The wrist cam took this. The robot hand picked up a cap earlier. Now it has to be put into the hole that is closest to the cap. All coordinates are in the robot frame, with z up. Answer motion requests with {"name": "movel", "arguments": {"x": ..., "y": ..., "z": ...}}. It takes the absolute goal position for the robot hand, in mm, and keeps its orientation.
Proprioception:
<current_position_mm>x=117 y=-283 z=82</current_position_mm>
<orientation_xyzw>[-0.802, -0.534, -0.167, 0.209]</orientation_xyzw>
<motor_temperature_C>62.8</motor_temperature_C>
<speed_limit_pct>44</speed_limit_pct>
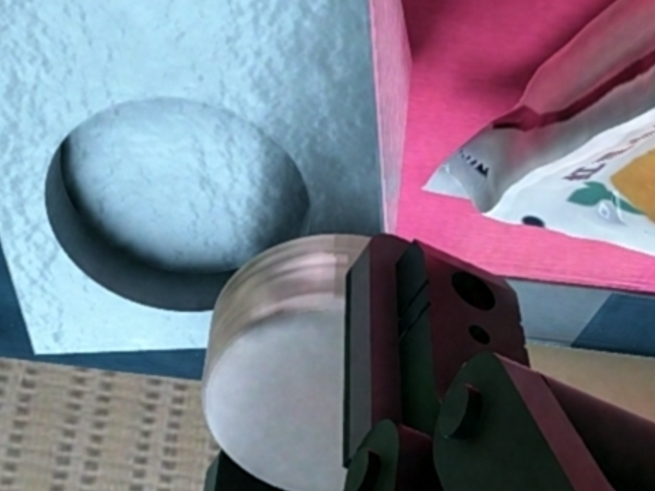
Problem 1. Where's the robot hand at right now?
x=117 y=-283 z=82
